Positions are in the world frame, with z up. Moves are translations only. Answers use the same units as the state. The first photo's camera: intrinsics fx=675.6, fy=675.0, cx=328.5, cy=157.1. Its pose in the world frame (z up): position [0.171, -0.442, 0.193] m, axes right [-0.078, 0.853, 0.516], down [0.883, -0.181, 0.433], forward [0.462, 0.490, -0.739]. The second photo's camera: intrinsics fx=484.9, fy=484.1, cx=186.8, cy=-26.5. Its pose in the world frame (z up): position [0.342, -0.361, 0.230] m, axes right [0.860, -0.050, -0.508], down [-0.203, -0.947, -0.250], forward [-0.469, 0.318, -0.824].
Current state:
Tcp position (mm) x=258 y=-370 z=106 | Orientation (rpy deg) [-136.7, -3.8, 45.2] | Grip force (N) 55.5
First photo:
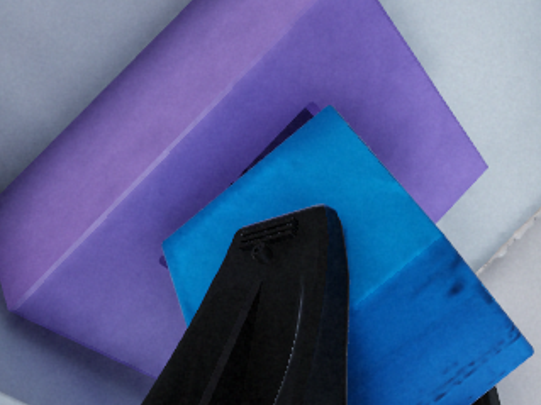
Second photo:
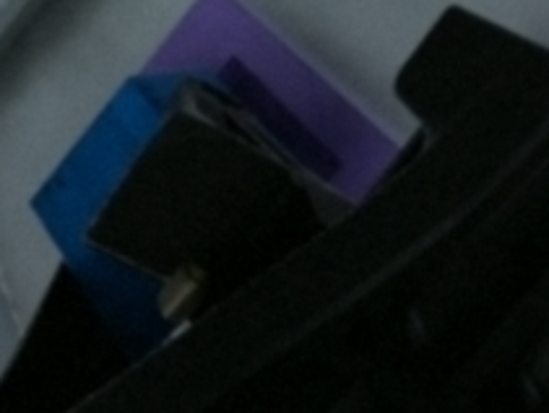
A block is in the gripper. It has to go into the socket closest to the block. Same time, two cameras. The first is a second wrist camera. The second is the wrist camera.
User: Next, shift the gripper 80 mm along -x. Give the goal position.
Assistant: x=178 y=-370 z=106
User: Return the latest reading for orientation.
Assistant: [-136.7, -3.8, 45.2]
